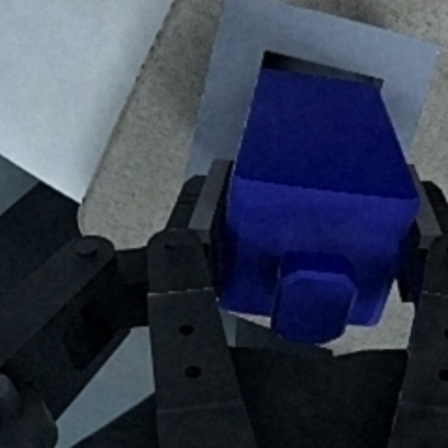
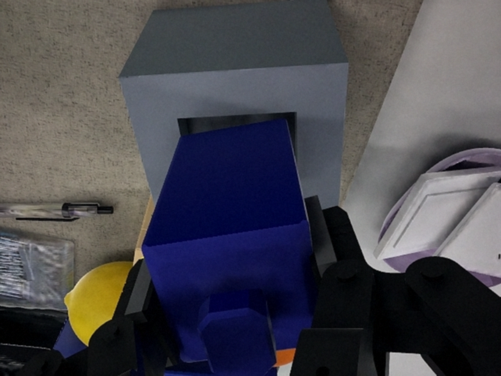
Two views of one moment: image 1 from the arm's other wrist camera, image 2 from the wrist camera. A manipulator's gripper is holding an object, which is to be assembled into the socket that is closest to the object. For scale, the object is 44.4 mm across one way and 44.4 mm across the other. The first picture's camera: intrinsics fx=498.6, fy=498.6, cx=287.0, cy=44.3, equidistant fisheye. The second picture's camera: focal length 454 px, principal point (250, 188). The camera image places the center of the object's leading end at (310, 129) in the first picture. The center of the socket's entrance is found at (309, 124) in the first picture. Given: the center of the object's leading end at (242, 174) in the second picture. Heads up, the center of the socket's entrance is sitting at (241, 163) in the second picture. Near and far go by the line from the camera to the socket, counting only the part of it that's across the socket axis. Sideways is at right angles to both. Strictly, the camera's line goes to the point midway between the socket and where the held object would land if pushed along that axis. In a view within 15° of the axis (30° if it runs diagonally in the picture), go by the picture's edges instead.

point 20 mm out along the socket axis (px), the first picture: (314, 137)
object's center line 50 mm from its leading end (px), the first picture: (311, 202)
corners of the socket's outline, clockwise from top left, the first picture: (264, 49), (384, 79), (351, 192), (235, 167)
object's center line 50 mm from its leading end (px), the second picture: (240, 241)
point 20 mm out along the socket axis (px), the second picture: (240, 192)
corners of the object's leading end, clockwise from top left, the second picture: (179, 135), (286, 116), (300, 210), (203, 225)
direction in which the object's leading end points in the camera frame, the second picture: [0.00, -0.47, 0.88]
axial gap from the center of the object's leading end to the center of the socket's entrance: 8.2 mm
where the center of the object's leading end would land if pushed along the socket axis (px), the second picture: (242, 162)
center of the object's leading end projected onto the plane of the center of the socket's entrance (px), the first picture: (308, 124)
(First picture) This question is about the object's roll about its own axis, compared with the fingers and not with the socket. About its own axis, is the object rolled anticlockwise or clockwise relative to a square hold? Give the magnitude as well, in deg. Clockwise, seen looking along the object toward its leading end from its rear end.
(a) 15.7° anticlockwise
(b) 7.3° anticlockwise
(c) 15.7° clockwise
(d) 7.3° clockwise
d
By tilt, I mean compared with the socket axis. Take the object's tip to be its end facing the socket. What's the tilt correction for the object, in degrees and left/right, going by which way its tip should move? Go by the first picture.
8.0° left
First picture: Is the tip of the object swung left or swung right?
It's swung right.
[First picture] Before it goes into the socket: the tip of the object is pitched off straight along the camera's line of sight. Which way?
Toward the lens
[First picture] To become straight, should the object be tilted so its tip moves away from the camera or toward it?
It should be tilted so its tip moves away from the camera.
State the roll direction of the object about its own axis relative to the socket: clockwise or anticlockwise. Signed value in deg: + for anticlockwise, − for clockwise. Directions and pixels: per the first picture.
6.2
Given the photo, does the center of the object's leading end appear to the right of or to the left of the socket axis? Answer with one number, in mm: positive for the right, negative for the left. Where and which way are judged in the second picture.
0.6
